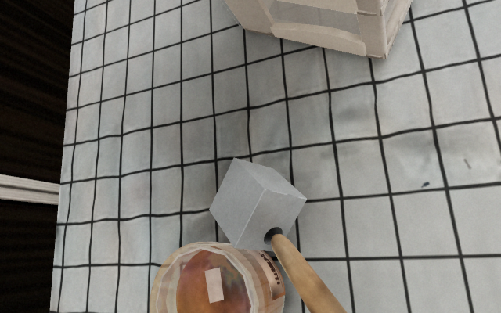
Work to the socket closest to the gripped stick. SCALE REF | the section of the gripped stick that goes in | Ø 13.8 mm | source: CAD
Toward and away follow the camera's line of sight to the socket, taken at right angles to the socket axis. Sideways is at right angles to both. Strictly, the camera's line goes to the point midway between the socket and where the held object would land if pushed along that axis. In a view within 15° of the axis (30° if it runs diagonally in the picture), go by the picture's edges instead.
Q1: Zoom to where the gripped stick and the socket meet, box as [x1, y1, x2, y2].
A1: [250, 180, 360, 290]
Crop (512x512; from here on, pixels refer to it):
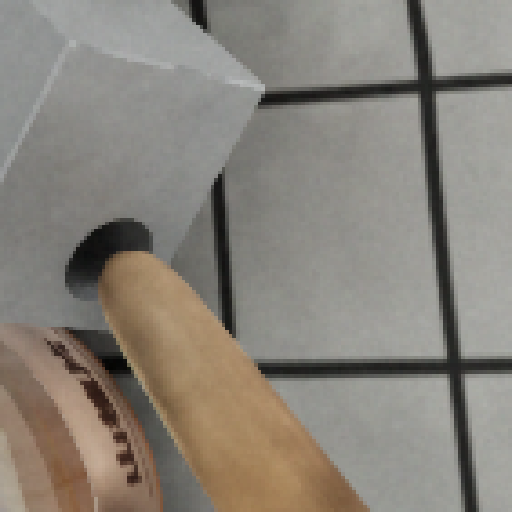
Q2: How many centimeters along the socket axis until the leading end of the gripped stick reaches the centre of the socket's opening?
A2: 0.3 cm
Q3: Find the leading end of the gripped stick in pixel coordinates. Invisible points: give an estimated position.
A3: [122, 269]
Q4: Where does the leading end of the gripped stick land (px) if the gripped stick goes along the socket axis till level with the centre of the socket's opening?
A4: [110, 255]
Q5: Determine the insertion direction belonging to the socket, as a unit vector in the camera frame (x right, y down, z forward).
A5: [-0.46, -0.43, 0.78]
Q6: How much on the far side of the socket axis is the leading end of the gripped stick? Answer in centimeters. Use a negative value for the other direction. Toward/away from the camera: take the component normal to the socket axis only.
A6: -0.1
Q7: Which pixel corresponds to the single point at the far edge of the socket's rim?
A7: [129, 284]
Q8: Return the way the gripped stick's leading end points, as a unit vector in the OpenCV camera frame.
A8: [-0.32, -0.34, 0.88]
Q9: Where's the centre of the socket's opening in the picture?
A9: [109, 260]
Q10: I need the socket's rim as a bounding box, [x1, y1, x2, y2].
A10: [65, 218, 152, 301]
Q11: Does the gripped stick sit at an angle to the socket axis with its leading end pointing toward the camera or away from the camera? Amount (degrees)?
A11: 11° away
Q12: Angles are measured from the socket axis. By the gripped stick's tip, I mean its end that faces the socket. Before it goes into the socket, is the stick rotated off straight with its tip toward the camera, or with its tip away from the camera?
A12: It's rotated with its tip away from the camera.
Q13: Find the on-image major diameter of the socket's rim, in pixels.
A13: 101
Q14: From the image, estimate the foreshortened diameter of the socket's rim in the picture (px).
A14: 64
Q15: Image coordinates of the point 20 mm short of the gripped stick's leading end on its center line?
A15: [180, 352]
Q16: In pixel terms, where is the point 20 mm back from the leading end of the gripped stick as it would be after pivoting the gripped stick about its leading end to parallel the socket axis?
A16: [198, 360]
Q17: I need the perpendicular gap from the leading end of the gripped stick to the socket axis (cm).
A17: 0.1
